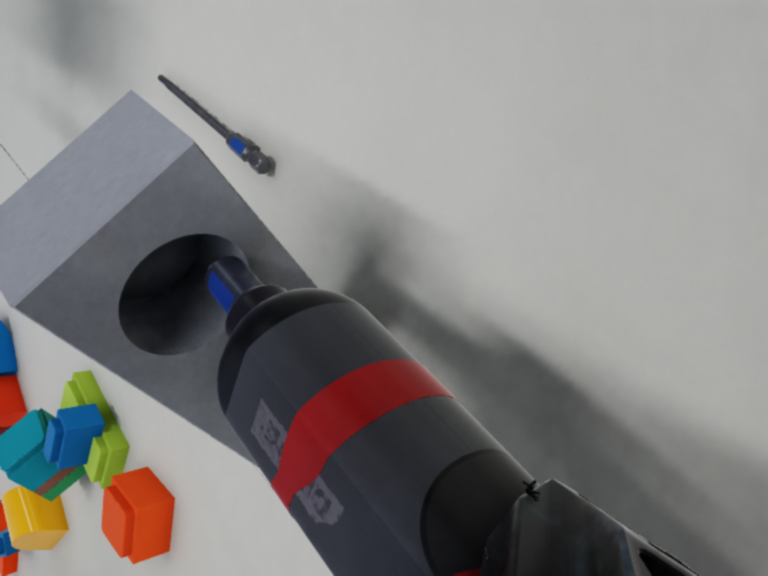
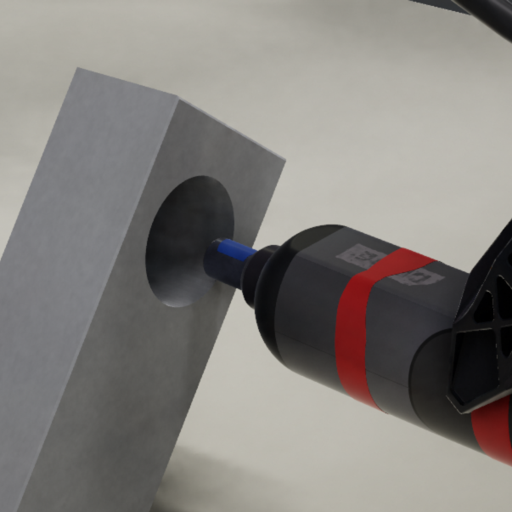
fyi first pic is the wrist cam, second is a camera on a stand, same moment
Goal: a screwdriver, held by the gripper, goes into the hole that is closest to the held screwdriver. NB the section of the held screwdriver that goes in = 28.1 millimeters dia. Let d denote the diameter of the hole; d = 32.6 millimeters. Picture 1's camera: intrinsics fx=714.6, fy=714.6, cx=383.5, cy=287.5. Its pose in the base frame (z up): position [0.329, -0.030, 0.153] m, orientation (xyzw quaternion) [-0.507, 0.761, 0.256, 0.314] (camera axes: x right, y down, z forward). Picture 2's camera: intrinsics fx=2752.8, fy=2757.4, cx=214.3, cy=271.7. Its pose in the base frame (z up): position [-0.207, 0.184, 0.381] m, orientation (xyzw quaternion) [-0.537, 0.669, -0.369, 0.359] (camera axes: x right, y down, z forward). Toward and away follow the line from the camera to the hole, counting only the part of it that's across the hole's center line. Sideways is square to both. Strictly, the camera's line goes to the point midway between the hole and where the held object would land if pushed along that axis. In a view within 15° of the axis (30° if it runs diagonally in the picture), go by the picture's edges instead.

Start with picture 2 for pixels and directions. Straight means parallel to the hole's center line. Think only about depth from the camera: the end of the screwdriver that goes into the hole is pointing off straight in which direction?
Away from the camera
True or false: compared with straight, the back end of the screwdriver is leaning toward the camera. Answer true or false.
true
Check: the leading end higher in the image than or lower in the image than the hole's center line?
lower
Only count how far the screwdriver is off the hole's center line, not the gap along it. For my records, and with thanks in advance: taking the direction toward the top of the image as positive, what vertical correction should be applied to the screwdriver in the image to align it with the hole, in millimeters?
+1.6 mm
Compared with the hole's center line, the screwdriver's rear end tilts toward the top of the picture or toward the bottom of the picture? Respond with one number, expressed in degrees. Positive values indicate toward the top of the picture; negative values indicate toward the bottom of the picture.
-3
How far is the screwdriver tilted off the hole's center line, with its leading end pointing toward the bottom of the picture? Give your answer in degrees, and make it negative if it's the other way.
-3
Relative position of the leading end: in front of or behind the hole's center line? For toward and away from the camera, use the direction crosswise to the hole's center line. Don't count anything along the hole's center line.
behind
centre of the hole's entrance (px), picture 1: (188, 296)
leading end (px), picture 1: (224, 273)
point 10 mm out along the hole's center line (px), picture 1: (208, 318)
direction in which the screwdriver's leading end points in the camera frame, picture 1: [-0.59, -0.56, 0.58]
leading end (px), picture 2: (217, 257)
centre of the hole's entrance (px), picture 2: (190, 241)
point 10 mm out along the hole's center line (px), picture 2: (222, 251)
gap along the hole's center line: 2.0 mm
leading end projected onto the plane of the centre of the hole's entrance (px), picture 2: (211, 255)
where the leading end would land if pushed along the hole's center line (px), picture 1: (220, 269)
